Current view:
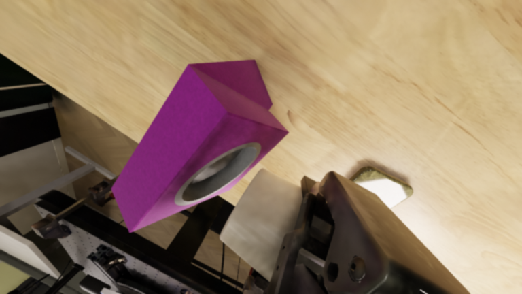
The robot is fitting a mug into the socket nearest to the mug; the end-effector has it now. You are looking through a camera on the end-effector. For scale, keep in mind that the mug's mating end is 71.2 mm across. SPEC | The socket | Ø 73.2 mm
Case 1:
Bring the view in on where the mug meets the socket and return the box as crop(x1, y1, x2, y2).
crop(140, 124, 310, 294)
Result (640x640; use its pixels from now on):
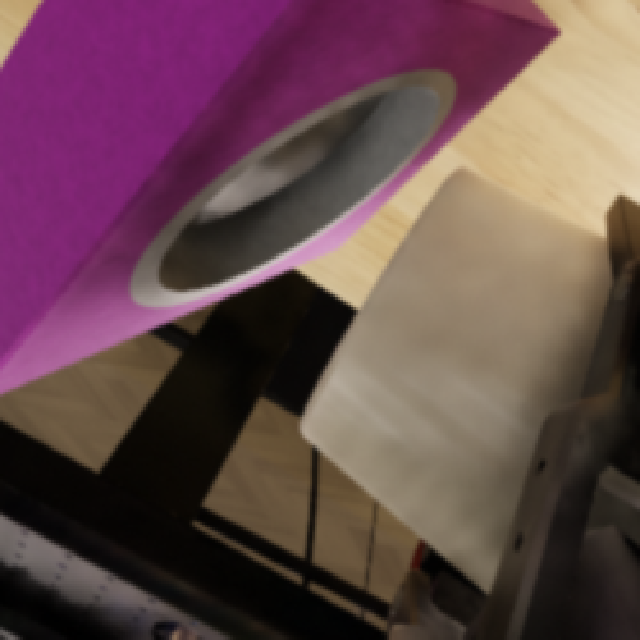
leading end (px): (386, 287)
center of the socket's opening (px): (316, 190)
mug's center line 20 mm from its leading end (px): (457, 333)
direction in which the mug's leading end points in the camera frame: [-0.86, -0.50, 0.14]
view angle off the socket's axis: 74°
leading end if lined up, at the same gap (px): (381, 285)
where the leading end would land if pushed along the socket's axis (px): (325, 199)
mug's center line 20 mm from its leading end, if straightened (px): (436, 359)

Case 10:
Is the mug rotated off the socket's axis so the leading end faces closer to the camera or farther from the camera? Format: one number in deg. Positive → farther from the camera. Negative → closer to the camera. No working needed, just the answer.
-1

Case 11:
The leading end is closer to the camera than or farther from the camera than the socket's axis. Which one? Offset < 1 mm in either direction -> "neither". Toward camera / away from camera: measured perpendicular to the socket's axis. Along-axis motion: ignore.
farther

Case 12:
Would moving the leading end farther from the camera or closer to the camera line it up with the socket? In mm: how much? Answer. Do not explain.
10.8 mm closer

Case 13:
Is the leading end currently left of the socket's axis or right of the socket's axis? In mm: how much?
0.6 mm right

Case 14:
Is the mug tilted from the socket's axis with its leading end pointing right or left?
left
